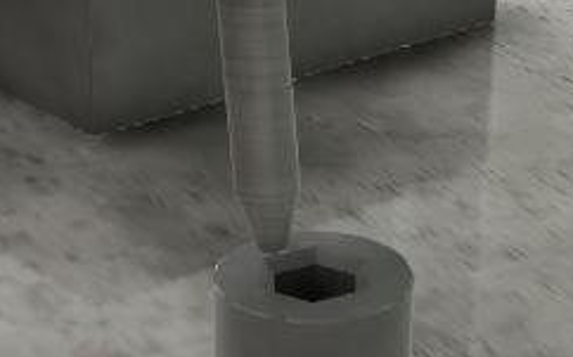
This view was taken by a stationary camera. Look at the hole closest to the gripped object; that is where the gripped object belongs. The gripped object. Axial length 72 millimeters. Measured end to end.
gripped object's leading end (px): (273, 250)
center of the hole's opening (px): (314, 273)
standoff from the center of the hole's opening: 4.2 mm
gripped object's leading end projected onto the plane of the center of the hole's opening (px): (272, 284)
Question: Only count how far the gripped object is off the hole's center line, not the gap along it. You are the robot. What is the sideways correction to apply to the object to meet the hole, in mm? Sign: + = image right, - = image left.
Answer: +4.4 mm
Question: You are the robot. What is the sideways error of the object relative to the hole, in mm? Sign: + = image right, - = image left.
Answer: -4.4 mm
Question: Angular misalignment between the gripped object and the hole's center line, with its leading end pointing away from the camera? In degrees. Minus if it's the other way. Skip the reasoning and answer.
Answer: -11.6
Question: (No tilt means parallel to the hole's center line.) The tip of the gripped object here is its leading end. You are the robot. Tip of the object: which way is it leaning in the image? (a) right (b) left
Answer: a
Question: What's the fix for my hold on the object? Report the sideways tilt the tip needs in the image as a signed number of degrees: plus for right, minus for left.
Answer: -5.6°
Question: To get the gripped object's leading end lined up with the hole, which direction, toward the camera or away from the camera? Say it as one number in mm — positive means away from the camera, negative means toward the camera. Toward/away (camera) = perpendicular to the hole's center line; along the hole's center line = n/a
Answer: 2.7
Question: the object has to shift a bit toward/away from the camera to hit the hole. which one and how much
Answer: away, 2.7 mm
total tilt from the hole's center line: 12.9°
